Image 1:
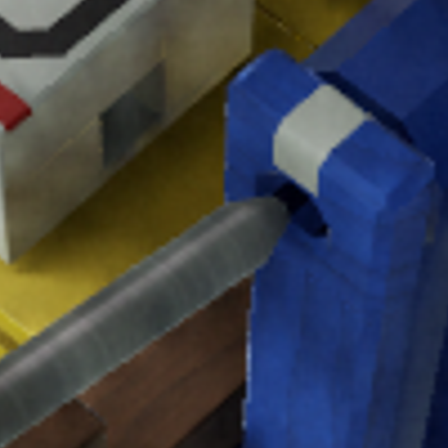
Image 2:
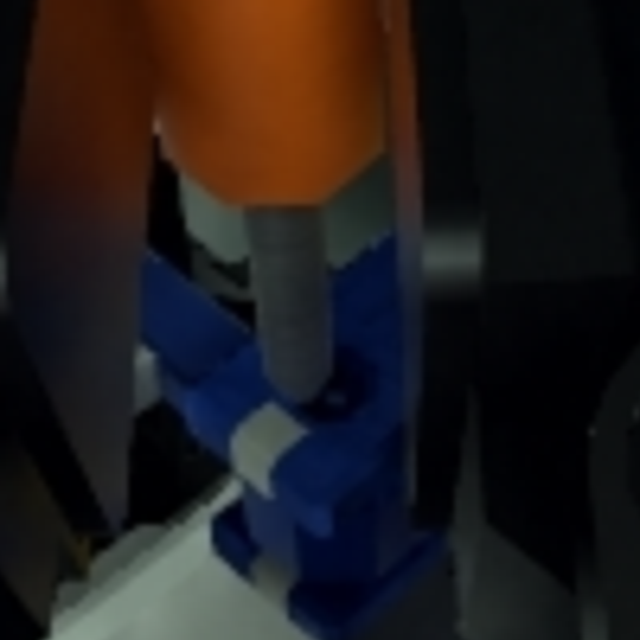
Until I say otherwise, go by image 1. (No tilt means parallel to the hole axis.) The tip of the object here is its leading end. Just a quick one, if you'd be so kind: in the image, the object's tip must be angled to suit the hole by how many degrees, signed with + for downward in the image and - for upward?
-6°
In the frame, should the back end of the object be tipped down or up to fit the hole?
down
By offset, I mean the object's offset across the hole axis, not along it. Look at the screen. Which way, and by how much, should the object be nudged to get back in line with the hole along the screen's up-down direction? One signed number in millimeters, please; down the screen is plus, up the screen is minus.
+1.0 mm
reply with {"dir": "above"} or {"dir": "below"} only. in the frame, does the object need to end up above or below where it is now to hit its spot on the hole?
{"dir": "below"}
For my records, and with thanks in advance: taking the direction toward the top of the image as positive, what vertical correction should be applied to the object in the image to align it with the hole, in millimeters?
-1.0 mm
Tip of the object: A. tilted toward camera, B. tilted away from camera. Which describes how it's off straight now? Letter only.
B
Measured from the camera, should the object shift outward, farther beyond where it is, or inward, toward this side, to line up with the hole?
Outward
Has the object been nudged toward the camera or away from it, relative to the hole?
Toward it
